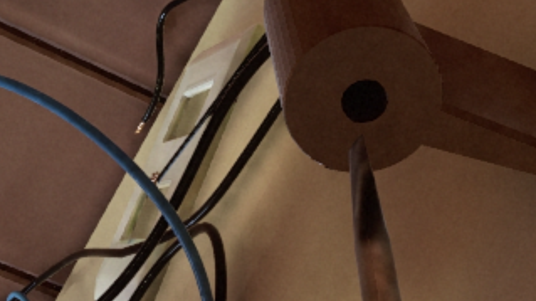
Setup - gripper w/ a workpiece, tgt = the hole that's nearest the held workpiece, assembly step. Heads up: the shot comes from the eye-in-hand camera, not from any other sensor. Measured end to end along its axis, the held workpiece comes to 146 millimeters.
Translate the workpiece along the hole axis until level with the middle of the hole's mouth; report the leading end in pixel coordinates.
(332, 75)
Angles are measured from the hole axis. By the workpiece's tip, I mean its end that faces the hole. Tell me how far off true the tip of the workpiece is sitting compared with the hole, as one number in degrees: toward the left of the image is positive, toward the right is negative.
-7°
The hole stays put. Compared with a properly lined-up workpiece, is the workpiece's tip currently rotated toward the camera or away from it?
The tip is rotated 15° toward the camera.
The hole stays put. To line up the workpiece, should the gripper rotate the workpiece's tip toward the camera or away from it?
Rotate the tip 15° away from the camera.
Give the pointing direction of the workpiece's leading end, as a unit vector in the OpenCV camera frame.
[-0.15, -0.57, 0.81]
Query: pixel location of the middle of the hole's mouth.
(364, 101)
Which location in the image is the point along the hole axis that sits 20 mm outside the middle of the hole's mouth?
(386, 158)
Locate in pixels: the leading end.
(355, 143)
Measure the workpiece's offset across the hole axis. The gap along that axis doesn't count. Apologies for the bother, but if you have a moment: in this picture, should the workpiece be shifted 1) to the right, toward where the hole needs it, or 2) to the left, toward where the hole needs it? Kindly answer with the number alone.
1
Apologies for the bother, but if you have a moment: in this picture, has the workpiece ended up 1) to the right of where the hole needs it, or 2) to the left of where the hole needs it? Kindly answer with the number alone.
2
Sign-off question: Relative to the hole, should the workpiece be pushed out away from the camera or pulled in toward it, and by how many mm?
Out away from the camera, 6.4 mm
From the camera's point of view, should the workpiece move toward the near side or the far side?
Toward the far side.
